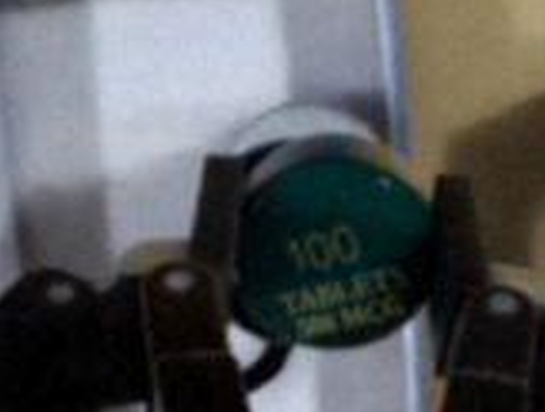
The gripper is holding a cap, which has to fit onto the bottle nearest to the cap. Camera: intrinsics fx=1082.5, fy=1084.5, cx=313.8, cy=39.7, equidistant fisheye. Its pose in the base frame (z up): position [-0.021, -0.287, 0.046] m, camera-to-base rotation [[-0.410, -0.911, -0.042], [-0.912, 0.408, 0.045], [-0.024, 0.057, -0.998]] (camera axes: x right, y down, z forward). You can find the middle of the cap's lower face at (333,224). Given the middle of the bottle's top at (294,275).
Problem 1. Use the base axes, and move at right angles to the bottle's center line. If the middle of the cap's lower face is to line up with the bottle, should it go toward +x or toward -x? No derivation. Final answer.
-x
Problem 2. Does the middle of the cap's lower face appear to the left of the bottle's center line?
No
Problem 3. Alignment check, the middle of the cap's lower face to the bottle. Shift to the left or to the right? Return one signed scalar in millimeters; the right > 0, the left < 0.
-8.4
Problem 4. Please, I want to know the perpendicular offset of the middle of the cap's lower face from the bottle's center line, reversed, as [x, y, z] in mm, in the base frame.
[-8.6, 13.1, 0.0]
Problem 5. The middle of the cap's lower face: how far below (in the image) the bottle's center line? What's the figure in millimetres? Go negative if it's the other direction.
-13.2
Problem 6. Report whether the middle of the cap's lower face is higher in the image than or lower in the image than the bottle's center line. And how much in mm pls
Higher, 13.2 mm
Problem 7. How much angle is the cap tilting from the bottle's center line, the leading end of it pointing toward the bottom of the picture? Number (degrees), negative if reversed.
-10
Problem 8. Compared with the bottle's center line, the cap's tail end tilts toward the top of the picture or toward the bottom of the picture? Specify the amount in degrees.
Down, 10 degrees
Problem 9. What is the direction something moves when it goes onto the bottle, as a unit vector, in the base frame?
[0.00, 0.00, -1.00]
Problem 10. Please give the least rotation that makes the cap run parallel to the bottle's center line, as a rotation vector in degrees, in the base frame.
[4, 9, 0]
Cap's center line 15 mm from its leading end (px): (334,255)
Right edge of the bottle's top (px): (368,275)
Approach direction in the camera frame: [0.02, -0.06, 1.00]
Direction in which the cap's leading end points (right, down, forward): [0.01, -0.23, 0.97]
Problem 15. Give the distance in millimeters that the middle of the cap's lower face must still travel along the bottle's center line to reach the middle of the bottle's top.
Hard to tell at this size: roughly 0 to 20 mm. A closer look would settle it.
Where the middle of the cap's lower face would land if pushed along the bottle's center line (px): (334,214)
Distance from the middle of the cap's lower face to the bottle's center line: 15.7 mm
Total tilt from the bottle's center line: 10 degrees
